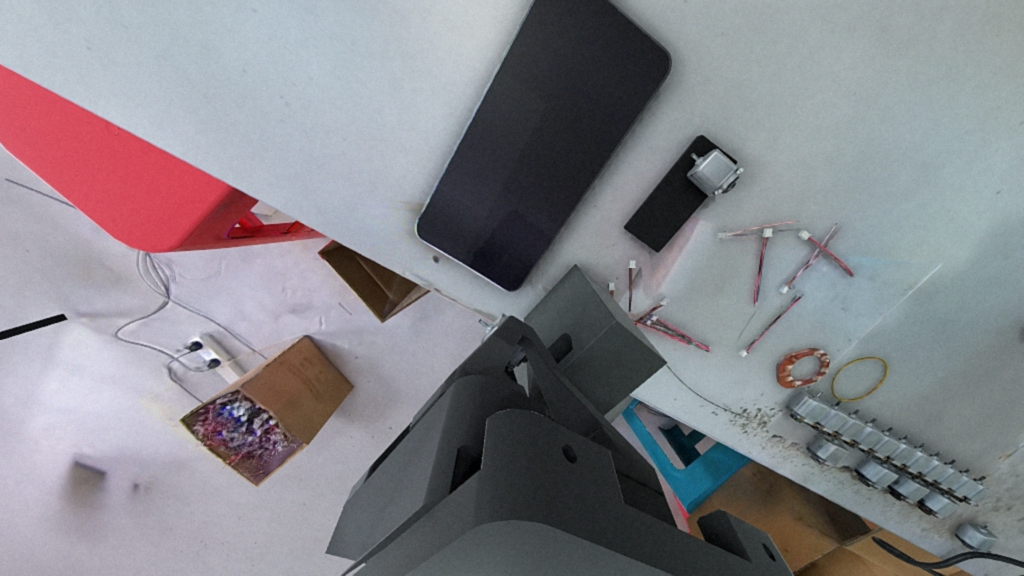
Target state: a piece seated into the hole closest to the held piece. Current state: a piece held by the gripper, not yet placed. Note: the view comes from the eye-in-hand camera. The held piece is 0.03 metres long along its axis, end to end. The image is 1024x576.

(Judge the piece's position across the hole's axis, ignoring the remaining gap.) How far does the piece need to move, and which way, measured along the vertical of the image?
9.3 mm toward the top
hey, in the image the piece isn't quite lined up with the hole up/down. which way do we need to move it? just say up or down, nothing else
up
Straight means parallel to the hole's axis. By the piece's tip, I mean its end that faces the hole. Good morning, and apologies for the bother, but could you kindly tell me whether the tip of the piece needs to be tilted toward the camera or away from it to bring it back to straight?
Away
